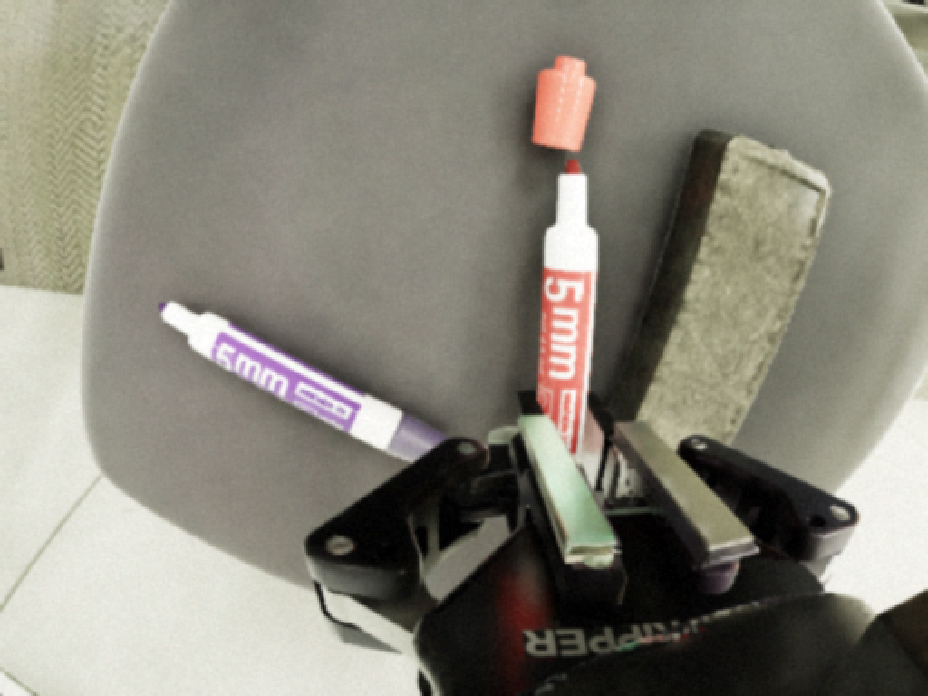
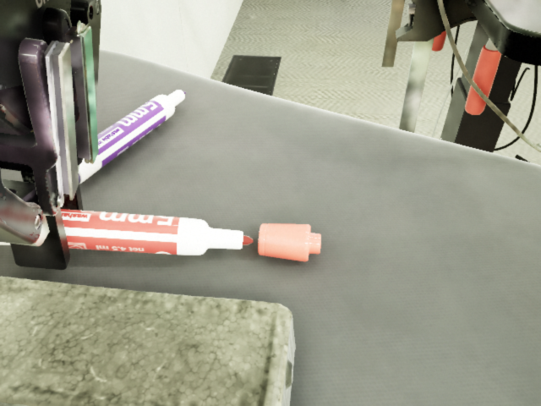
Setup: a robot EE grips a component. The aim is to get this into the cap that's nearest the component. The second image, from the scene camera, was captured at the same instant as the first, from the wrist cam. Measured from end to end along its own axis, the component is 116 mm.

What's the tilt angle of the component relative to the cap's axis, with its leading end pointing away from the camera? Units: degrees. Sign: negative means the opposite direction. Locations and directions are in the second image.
12
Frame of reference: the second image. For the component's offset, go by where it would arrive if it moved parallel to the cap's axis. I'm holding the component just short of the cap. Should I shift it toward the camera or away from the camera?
I should shift it away from the camera.
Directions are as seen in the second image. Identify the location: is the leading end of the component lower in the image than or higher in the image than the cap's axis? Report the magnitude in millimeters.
lower, 1.1 mm
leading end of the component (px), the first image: (572, 159)
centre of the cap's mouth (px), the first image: (555, 147)
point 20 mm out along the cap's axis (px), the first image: (544, 205)
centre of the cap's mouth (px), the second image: (260, 239)
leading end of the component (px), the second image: (252, 240)
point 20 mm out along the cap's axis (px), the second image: (220, 236)
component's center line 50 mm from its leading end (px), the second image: (146, 234)
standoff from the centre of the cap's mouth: 2.7 mm
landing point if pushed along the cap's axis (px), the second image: (258, 241)
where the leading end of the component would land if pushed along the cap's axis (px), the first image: (574, 150)
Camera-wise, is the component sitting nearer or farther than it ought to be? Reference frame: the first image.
nearer
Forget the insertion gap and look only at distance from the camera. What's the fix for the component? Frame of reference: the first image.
Move it away from the camera.
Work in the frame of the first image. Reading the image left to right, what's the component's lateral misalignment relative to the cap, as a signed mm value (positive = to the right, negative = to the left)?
+6.1 mm
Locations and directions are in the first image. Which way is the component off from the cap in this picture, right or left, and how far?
Right, 6.1 mm
